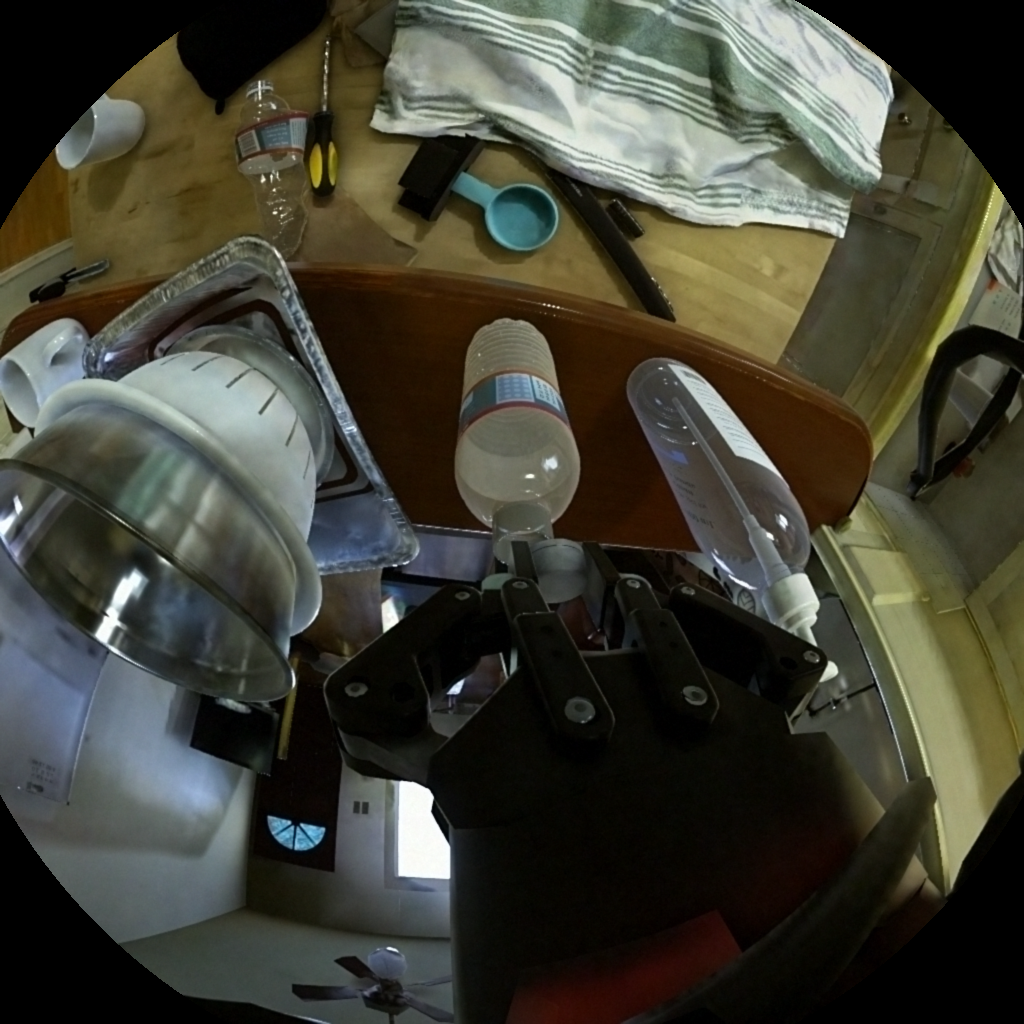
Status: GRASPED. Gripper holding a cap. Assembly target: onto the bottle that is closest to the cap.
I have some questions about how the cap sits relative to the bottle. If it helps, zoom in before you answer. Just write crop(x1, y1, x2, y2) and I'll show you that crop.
crop(430, 450, 660, 680)
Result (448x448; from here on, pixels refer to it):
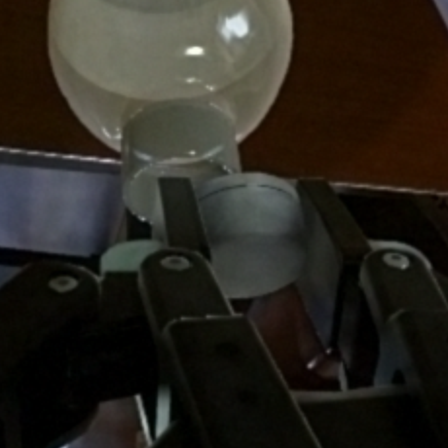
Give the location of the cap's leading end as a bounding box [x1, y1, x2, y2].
[179, 171, 299, 245]
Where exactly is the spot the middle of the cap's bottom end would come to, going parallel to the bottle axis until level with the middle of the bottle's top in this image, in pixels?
(238, 203)
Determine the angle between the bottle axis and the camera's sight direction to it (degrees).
51.7 deg
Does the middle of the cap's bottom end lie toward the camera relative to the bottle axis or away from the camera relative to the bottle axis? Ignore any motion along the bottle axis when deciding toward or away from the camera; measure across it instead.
away
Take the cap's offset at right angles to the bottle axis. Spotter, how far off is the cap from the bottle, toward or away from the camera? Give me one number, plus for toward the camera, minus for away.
-6.2 mm
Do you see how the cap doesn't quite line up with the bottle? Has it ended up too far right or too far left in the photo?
It's ended up too far right.
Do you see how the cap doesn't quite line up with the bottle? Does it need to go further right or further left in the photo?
It needs to go further left.
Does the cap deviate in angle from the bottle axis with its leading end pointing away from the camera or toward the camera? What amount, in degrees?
away, 0.6 deg
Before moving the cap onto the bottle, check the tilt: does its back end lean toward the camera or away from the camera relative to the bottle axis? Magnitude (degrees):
toward, 0.6 deg
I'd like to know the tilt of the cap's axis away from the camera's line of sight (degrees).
52.9 deg
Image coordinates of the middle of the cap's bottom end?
(239, 210)
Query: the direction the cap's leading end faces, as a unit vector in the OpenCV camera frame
[-0.06, -0.71, 0.70]
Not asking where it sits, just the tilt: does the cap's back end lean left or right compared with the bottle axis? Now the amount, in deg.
right, 1.0 deg
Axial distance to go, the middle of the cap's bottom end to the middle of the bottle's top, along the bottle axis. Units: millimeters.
1.8 mm
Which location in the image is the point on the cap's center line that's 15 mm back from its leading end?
(248, 267)
